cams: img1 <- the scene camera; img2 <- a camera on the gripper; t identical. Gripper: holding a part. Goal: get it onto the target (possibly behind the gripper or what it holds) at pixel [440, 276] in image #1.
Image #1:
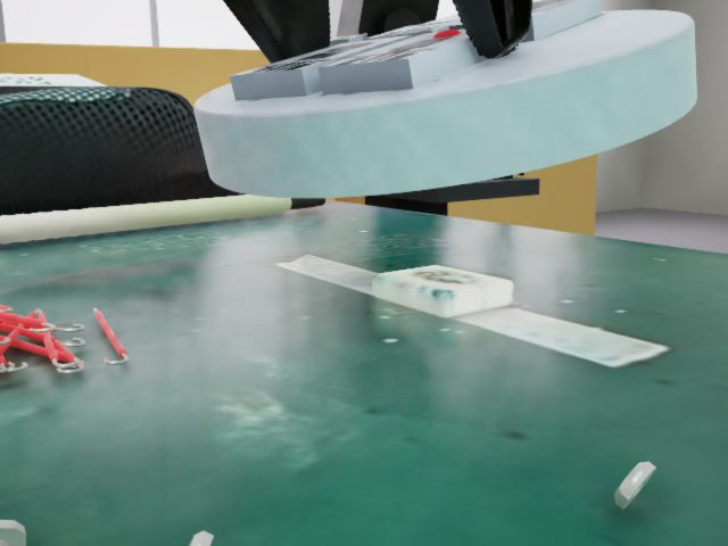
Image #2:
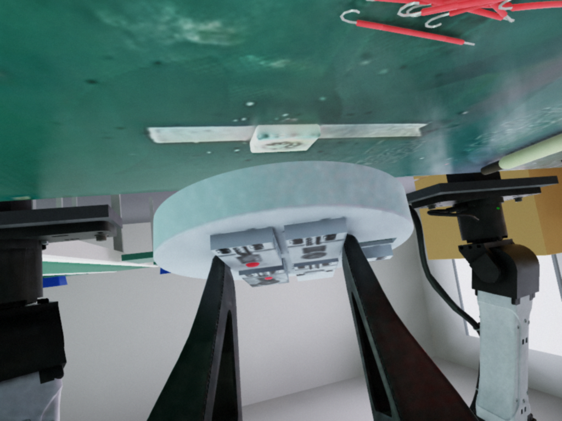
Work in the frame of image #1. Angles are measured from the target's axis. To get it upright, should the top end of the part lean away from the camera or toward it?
away
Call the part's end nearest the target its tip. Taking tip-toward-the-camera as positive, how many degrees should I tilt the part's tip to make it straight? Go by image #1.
11 degrees
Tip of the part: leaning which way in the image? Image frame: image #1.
Right
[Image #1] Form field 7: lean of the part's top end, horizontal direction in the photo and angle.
Left, 8°
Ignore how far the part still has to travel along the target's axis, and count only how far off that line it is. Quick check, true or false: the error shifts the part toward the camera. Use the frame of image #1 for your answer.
True
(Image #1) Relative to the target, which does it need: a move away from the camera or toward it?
away
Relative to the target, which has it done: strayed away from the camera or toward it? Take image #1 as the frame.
toward
